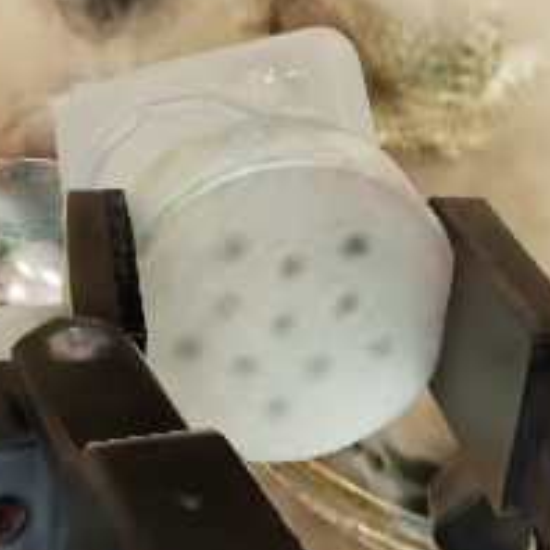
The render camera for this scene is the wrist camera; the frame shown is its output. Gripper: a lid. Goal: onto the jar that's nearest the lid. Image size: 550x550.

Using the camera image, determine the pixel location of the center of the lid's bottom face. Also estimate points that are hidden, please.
(262, 262)
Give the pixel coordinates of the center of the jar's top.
(189, 229)
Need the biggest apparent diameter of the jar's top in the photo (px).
264 px
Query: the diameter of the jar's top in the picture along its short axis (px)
253 px
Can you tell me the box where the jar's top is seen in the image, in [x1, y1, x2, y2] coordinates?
[62, 98, 322, 355]
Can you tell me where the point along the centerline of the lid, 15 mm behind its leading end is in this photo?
(284, 316)
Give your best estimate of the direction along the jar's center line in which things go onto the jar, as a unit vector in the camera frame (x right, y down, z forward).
[0.21, -0.18, 0.96]
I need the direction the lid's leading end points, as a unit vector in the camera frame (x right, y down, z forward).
[-0.06, -0.40, 0.92]
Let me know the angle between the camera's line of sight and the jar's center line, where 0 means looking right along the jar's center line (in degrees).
13.2°
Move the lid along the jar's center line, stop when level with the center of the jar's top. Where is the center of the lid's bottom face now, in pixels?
(269, 248)
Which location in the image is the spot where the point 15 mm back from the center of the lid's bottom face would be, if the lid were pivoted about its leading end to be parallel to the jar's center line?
(250, 288)
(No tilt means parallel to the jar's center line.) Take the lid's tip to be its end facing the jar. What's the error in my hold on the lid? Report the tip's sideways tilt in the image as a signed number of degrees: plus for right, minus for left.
-15.3°
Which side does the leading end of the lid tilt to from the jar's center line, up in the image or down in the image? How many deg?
Up, 12.8°
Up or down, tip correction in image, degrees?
Down 12.8°
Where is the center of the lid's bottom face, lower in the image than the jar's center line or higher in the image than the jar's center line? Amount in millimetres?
Lower, 2.1 mm
